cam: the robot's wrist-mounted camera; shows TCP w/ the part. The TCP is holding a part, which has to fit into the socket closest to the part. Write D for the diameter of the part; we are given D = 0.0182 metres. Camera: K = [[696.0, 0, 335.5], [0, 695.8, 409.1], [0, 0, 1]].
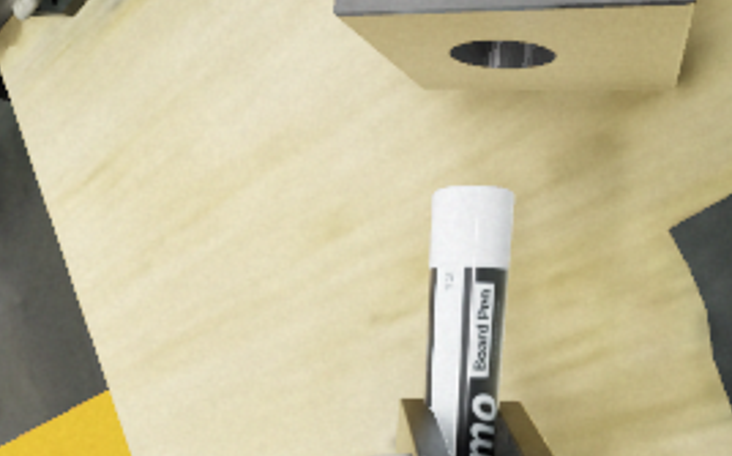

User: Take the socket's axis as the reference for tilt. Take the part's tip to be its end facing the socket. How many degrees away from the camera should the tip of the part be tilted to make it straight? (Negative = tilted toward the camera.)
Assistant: -6°

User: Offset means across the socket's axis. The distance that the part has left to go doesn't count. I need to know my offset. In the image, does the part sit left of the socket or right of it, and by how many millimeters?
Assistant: Left of it, 2.3 mm

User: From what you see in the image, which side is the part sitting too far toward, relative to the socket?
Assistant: The left

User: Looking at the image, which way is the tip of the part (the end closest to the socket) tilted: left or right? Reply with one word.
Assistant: left

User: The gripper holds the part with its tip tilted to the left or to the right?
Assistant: The tip is tilted to the left.
